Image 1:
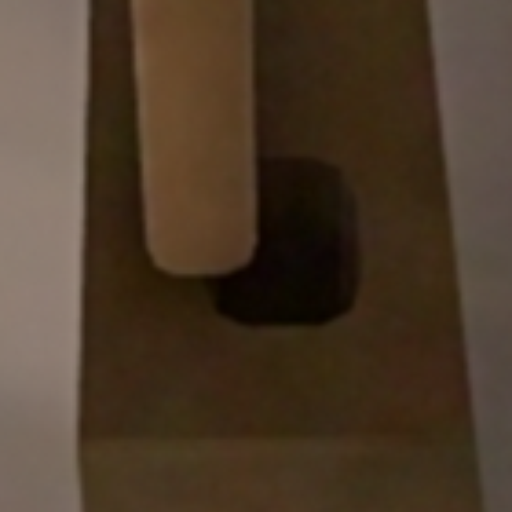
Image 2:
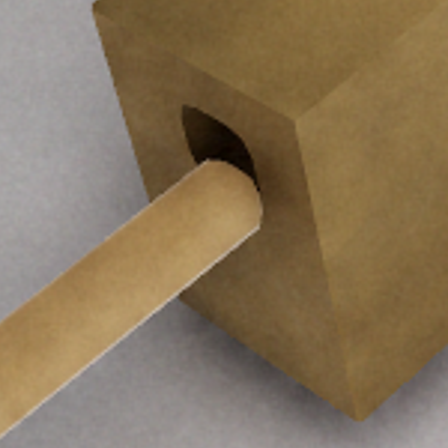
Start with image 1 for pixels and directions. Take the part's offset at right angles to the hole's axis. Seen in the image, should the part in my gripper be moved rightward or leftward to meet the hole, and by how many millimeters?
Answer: Rightward, 5.1 mm

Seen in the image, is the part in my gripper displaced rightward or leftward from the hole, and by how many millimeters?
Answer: Leftward, 5.1 mm
